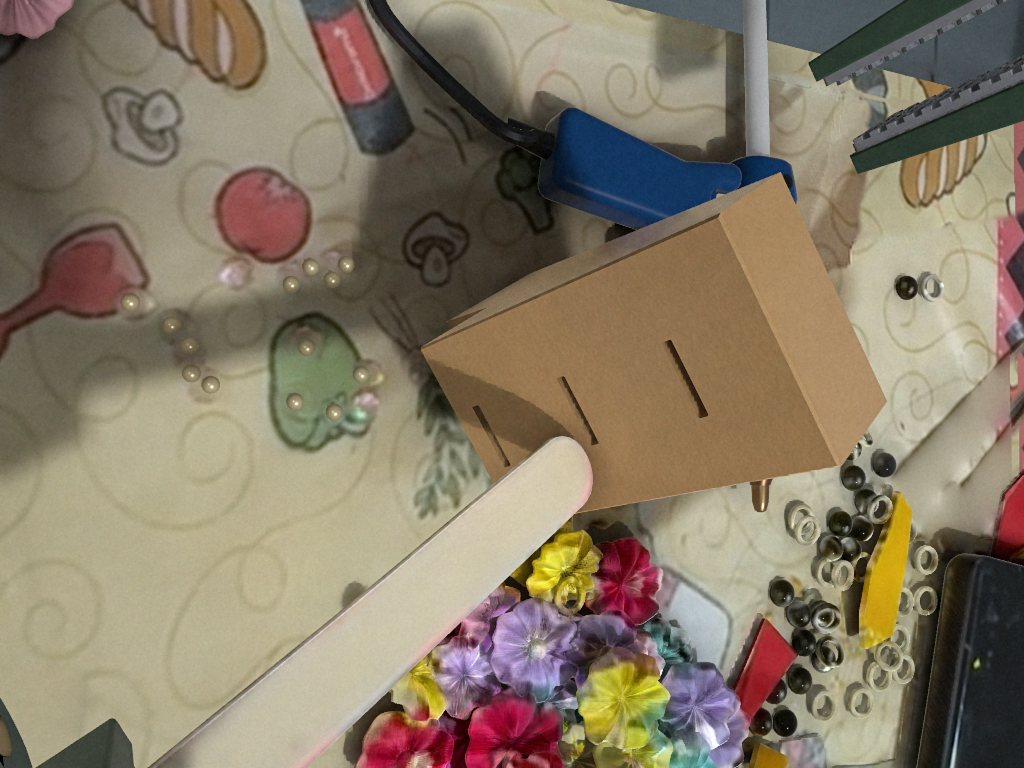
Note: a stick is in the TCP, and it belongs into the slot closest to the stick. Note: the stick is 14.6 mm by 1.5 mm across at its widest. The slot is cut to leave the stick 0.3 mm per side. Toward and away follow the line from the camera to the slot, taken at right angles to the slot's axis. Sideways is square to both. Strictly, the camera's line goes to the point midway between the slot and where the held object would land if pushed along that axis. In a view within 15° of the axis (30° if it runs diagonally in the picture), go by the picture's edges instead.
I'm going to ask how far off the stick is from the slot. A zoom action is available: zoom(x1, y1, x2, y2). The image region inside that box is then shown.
zoom(370, 300, 680, 610)
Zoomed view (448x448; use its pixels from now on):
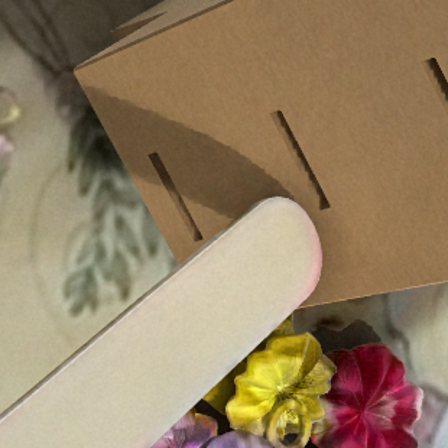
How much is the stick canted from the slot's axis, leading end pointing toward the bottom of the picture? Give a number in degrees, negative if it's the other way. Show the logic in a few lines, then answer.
Leading end at [310, 225]
30 mm back along its center line: [176, 343]
If it were straight, that would be at [176, 344]
The difference has a component of 0.9 px toward the top of the picture
At about 8.3 px/mm, that's 0.9 / 8.3 = 0.1 mm
Its back end leans asin(0.1 / 30) = 0° that way
So: 0
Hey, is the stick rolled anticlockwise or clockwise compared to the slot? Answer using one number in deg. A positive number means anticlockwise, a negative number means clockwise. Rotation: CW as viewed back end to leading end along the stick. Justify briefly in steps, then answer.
Across its leading end, its midline runs from [296, 196] to [324, 253]
Matched to the slot, that would run from [295, 196] to [325, 253]
So it's rolled about 1° clockwise
So: -1
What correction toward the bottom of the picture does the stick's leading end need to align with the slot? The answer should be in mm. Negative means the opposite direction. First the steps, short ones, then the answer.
Leading end at [310, 225], slot at [300, 160]
Gap along the axis ≈ 1.8 mm
Pushed straight in, it lands at [317, 218]
Its miss has a component of 55.4 px toward the bottom of the picture
Scale that way ≈ 7.33 px/mm
Offset = 55.4 / 7.33 = 7.6 mm
So: -7.6
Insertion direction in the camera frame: [0.60, -0.43, 0.68]
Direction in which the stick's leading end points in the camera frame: [0.60, -0.42, 0.68]
